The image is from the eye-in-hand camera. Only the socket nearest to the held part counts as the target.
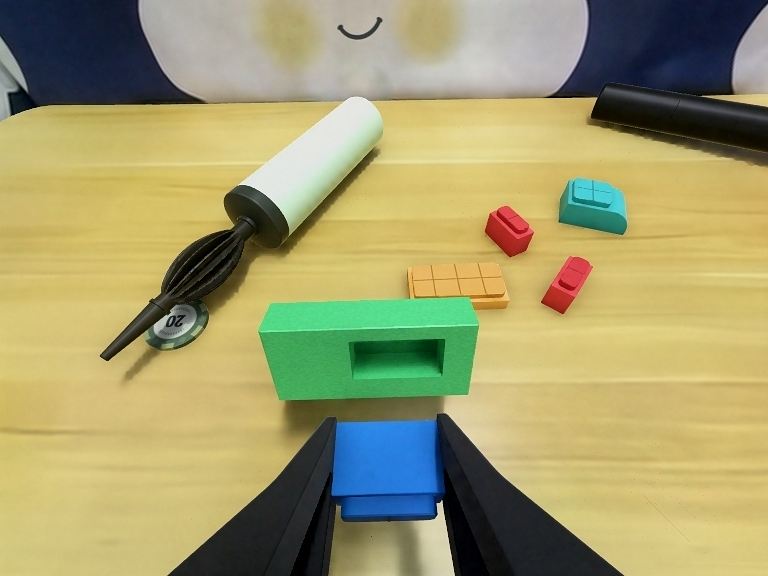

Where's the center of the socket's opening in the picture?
(397, 359)

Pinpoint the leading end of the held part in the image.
(386, 430)

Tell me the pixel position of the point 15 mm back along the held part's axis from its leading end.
(388, 482)

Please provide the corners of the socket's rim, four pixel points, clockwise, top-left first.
(348, 341), (445, 338), (442, 376), (352, 379)

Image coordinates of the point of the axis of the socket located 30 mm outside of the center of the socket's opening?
(401, 428)

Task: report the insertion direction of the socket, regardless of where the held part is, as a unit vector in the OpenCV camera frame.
[-0.01, -0.55, 0.84]

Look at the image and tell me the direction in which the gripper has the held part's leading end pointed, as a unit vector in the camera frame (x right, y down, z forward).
[-0.02, -0.75, 0.66]

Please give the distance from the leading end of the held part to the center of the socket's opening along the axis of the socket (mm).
29.2

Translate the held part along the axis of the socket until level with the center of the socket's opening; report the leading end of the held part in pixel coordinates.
(385, 363)

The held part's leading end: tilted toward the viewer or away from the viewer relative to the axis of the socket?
toward

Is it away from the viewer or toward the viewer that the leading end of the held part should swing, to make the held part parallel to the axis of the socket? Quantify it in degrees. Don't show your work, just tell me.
16 degrees away

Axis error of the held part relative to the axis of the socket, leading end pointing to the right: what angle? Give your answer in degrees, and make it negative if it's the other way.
0

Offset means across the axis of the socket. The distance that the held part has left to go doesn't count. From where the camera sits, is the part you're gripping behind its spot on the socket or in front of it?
Behind

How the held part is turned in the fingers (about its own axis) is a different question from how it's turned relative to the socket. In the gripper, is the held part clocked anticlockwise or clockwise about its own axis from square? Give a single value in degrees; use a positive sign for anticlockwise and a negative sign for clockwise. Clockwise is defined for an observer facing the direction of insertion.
-1
